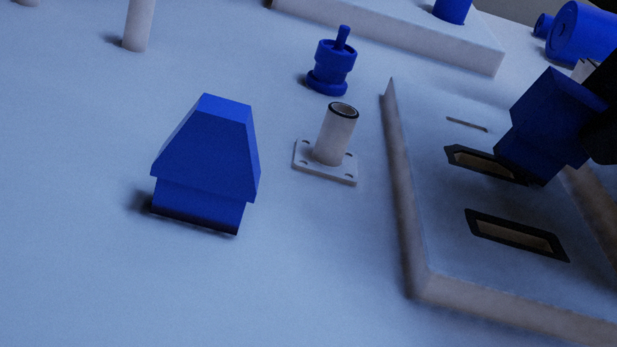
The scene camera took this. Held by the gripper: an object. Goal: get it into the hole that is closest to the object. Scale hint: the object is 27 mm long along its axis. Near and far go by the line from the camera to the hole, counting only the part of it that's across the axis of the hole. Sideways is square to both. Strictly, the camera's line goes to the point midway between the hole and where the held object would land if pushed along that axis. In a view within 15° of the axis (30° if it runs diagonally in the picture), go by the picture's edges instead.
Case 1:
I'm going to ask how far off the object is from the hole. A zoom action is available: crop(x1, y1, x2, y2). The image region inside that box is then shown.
crop(410, 60, 600, 250)
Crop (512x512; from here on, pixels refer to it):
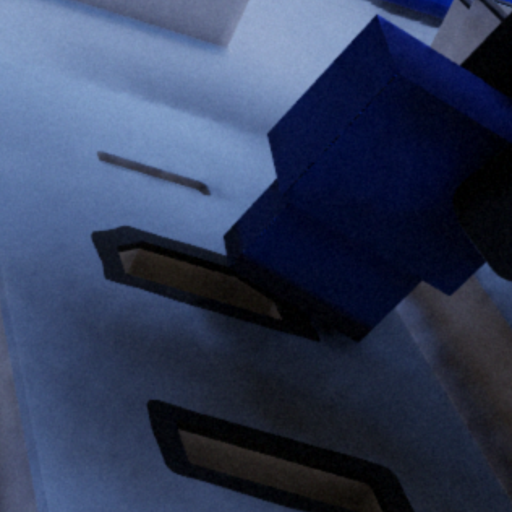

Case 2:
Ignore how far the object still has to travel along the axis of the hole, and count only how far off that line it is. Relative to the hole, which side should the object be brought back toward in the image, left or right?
Left

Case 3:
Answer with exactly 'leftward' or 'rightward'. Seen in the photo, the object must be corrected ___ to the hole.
leftward

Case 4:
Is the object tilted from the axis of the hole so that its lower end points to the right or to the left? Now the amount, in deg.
left, 16°

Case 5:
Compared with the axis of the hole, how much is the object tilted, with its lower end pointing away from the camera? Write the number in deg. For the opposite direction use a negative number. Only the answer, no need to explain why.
4

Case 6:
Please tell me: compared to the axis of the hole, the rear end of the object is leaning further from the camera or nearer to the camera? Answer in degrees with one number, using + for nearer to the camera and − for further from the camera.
4
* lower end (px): [289, 283]
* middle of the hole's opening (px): [199, 276]
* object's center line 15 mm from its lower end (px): [388, 182]
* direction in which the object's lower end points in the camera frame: [-0.49, 0.67, 0.56]
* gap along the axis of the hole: 3.0 mm
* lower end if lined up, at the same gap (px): [211, 252]
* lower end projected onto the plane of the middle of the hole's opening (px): [277, 308]
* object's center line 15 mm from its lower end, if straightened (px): [353, 157]
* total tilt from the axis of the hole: 16°
